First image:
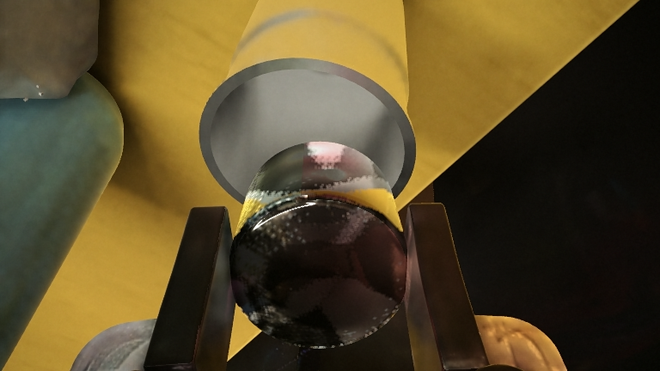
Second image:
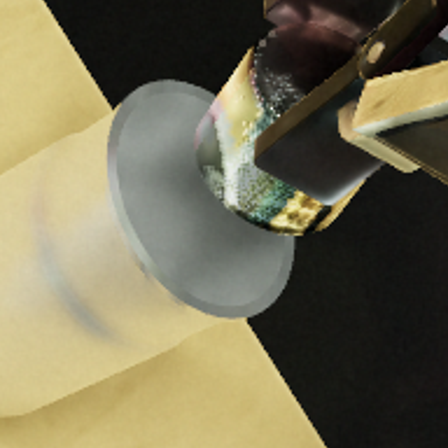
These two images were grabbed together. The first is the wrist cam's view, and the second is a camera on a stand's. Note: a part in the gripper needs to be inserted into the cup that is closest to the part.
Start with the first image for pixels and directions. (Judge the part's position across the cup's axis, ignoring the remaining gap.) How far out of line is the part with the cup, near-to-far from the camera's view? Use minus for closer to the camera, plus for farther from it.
+4.8 mm
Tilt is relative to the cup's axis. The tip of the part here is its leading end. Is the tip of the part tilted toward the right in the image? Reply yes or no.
no
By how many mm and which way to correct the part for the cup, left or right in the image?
5.7 mm left
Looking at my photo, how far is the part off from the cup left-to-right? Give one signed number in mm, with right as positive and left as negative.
+5.7 mm
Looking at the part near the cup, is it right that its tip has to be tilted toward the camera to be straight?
Yes
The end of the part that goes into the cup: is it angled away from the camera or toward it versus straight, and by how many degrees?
Away from the camera, 21°
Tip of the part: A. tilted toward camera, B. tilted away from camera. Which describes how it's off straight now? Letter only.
B
